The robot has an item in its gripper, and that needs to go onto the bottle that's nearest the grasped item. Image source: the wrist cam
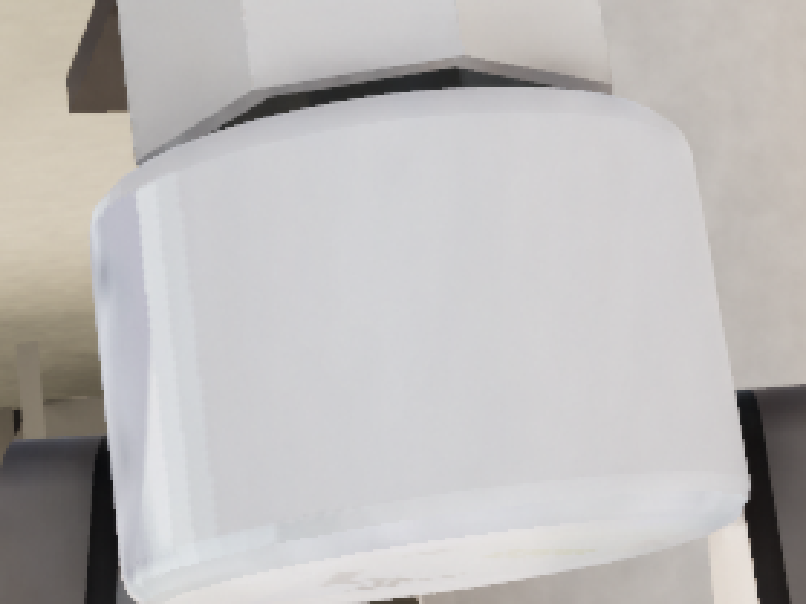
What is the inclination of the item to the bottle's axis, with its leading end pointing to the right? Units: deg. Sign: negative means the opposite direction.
0
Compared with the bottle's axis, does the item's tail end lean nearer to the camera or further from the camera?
further
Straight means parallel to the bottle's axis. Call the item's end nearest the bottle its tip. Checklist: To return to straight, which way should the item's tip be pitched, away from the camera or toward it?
The tip should be pitched 3° away from the camera.
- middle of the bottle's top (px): (388, 156)
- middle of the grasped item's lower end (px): (390, 177)
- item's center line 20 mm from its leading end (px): (440, 540)
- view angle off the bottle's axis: 71°
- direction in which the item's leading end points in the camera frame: [-0.15, -0.95, 0.26]
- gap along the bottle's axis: 0.13 cm
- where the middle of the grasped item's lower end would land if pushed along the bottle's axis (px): (387, 156)
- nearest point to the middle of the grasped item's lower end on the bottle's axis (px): (391, 178)
